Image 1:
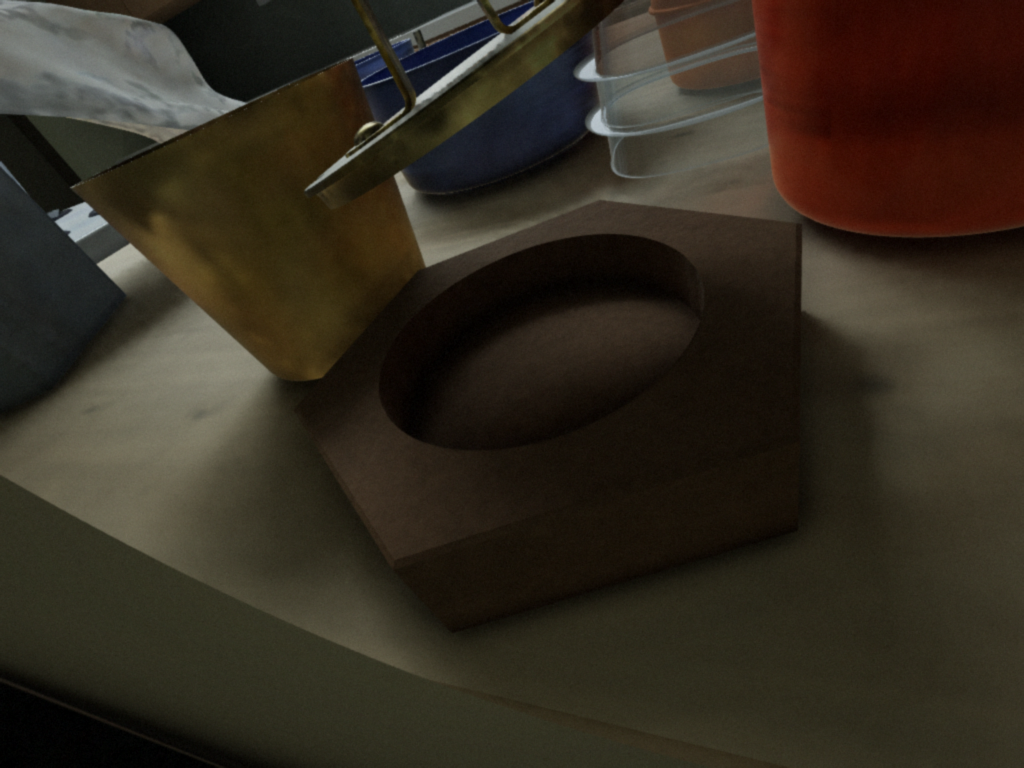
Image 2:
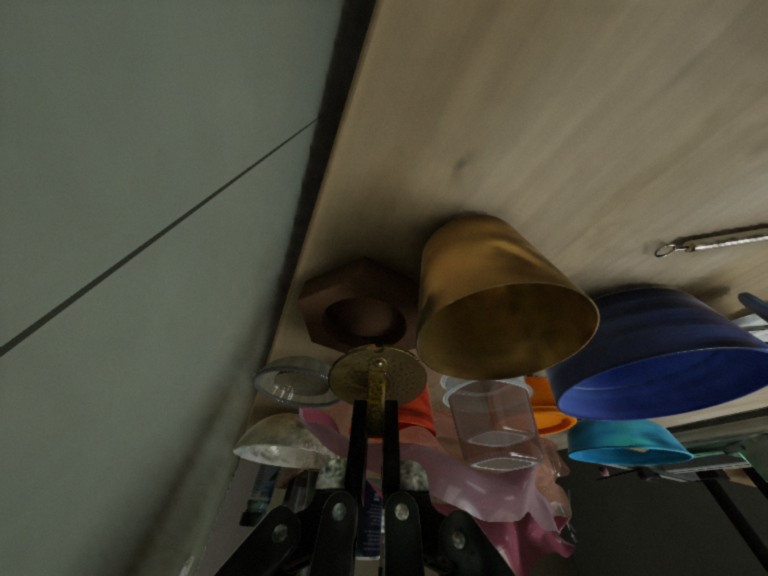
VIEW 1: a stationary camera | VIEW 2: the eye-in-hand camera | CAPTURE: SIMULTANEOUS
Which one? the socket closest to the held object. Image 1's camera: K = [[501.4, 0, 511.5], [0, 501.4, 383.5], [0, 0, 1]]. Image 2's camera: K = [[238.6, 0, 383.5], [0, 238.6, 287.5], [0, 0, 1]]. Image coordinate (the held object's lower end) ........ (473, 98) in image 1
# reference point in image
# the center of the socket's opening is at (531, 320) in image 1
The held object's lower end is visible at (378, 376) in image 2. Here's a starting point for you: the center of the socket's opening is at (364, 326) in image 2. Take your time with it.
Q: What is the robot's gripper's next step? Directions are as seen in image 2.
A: Tilt the held object's back end 4 degrees to the left and 12 degrees away from the viewer, pivoting on its leading end. Move the held object 11.9 mm to the left and 2.8 mm toward the viewer. Then push it straight in.
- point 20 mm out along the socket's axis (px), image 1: (491, 216)
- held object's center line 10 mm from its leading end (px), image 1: (434, 31)
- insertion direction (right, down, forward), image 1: [0.33, 0.73, 0.60]
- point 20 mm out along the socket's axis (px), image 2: (361, 351)
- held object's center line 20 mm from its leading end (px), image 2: (378, 408)
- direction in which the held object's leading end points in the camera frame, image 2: [-0.04, -0.54, 0.84]
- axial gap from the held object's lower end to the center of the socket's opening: 34.3 mm
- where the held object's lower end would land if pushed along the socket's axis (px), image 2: (380, 330)
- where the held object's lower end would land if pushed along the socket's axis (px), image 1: (539, 284)

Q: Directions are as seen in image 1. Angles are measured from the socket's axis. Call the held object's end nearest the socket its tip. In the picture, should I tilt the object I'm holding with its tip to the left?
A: Yes
